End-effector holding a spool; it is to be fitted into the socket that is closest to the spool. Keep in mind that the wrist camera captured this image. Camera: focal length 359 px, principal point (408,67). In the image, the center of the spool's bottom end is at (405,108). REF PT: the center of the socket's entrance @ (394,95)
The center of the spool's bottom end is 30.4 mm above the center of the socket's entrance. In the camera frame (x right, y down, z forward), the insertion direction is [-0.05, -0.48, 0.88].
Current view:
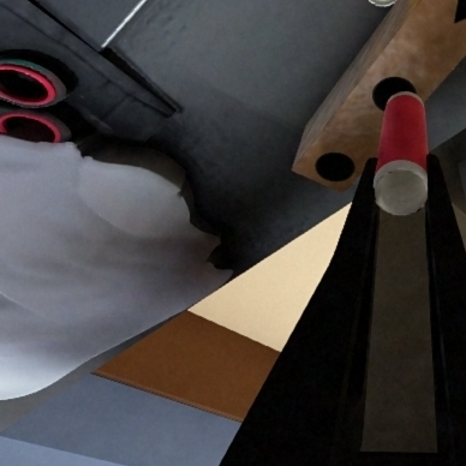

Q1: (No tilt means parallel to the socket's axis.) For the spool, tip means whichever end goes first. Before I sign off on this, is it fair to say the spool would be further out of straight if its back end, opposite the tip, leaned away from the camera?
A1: No
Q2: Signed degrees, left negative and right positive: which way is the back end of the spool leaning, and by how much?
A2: -3°
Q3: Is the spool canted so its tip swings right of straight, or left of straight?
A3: Right
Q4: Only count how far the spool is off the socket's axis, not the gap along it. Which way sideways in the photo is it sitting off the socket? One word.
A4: right
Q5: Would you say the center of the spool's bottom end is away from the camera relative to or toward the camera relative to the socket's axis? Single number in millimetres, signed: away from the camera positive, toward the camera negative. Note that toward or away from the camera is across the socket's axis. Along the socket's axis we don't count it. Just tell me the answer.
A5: -12.8
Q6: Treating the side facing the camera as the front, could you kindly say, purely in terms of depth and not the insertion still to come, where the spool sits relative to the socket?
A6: In front of it
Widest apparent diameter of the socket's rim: 40 px
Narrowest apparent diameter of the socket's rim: 34 px
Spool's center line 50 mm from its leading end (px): (401,177)
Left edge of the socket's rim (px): (374,96)
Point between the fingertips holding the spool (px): (402,161)
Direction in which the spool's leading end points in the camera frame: [0.01, -0.32, 0.95]
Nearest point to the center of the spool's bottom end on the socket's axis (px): (395,132)
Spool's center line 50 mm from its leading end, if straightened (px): (410,199)
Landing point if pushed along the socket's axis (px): (402,74)
